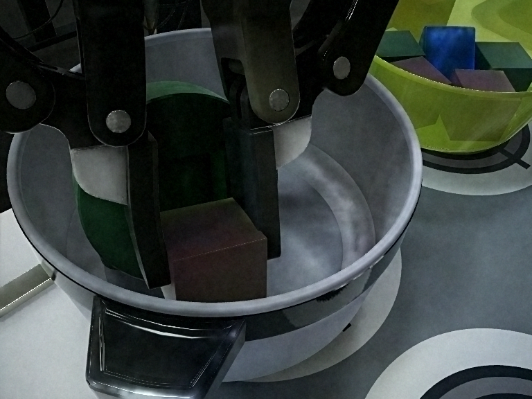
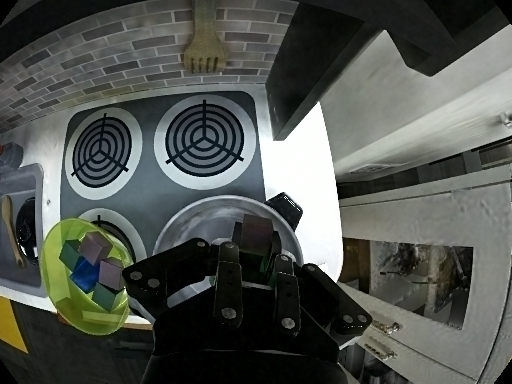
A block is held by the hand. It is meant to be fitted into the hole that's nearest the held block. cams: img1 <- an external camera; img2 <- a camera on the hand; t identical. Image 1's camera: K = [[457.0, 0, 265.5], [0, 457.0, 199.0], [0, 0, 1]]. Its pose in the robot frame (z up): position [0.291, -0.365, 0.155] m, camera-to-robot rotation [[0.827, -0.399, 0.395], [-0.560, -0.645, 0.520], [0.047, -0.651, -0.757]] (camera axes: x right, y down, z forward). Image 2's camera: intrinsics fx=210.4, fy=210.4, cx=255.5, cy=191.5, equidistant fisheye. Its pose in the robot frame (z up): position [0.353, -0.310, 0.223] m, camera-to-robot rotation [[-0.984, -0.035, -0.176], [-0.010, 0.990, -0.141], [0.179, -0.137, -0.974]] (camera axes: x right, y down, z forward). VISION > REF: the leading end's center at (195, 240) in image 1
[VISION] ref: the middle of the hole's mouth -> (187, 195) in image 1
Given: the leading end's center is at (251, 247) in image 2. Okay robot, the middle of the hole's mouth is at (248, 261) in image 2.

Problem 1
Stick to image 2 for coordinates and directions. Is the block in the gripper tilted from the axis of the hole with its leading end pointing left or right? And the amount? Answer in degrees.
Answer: Left, 0.2°

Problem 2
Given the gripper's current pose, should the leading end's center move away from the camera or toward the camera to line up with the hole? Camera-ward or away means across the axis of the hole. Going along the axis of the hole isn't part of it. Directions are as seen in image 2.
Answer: Toward

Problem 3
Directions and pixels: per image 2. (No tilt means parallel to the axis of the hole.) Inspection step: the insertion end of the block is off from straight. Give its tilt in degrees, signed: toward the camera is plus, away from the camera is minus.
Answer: 3.4°
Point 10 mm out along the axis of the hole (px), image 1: (197, 208)
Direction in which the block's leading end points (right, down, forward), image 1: [-0.42, -0.43, 0.80]
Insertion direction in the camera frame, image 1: [-0.42, -0.38, 0.82]
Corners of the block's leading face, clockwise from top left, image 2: (239, 238), (265, 243), (266, 256), (236, 250)
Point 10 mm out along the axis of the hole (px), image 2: (251, 251)
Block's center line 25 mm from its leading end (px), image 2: (258, 220)
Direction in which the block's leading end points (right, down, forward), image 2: [-0.21, 0.96, 0.18]
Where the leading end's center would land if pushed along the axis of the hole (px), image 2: (250, 254)
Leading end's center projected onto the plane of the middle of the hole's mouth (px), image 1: (188, 229)

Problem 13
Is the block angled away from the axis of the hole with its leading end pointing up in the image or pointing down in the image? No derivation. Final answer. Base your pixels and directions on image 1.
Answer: Up

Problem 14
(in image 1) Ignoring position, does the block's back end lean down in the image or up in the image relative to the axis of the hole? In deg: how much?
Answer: Down, 3.4°
